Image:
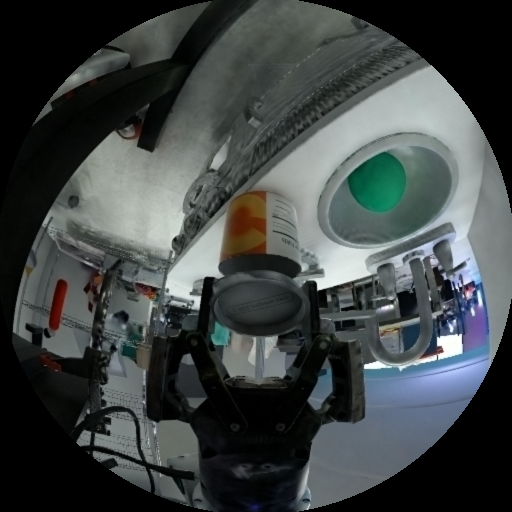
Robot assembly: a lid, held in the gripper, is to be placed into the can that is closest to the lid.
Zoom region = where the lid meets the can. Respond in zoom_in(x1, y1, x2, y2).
zoom_in(170, 190, 340, 360)
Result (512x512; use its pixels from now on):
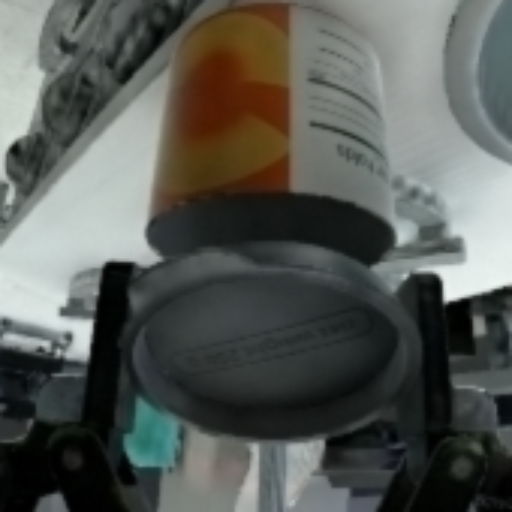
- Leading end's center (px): [270, 340]
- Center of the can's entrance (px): [270, 246]
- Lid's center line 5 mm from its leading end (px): [270, 358]
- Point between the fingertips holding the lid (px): [270, 259]
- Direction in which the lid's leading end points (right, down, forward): [0.03, -0.59, 0.80]
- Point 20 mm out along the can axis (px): [268, 321]

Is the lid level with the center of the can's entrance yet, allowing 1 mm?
No
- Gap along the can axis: 26 mm
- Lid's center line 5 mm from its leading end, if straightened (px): [270, 362]
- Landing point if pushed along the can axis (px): [273, 233]

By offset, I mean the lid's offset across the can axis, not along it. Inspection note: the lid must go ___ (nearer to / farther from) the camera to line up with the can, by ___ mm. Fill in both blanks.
Farther from, 8 mm

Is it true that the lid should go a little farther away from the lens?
Yes

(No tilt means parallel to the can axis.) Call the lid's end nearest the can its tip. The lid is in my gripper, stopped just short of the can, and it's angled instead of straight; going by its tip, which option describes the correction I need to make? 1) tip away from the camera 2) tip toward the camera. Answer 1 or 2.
2

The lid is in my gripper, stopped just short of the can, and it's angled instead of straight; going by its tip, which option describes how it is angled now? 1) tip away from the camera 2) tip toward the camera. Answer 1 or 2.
1
